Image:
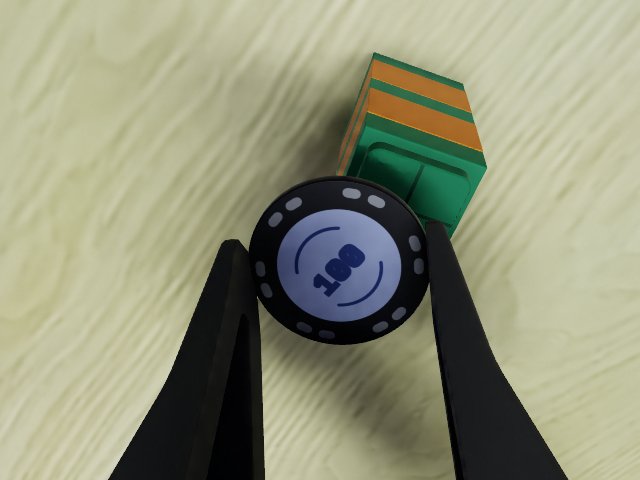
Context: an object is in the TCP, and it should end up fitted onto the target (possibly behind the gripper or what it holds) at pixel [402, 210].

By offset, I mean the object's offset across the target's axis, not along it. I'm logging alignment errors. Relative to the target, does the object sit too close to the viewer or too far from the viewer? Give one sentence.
It sits too far from the viewer.
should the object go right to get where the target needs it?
yes
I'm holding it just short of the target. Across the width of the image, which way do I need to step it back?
To the right.
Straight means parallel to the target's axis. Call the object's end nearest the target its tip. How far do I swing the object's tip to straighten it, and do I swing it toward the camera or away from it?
8°, toward the camera
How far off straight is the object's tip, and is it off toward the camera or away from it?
8°, away from the camera
